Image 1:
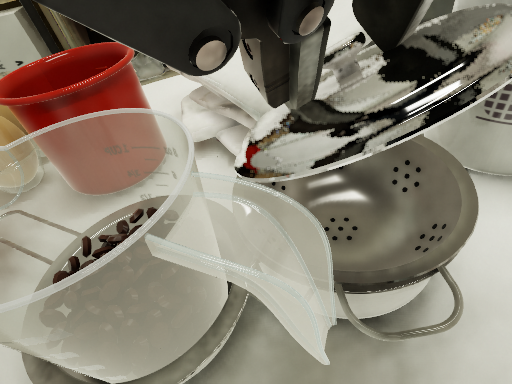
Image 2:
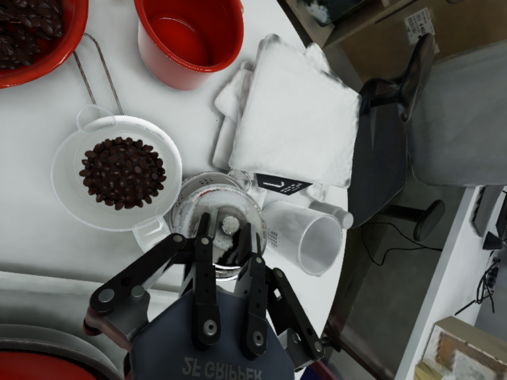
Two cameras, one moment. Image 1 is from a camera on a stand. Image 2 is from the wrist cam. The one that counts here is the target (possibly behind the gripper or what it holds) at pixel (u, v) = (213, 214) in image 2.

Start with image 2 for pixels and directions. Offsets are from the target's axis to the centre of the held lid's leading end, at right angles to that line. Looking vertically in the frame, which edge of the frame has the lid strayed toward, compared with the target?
The bottom edge
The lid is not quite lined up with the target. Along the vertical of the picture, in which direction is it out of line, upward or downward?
Downward
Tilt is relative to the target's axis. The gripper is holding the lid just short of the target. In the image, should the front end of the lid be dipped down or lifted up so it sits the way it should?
up
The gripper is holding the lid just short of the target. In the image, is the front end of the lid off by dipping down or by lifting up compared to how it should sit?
down
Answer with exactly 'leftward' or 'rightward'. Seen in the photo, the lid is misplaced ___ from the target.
leftward
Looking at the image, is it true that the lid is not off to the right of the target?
Yes
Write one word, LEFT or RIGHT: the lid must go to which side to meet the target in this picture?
RIGHT
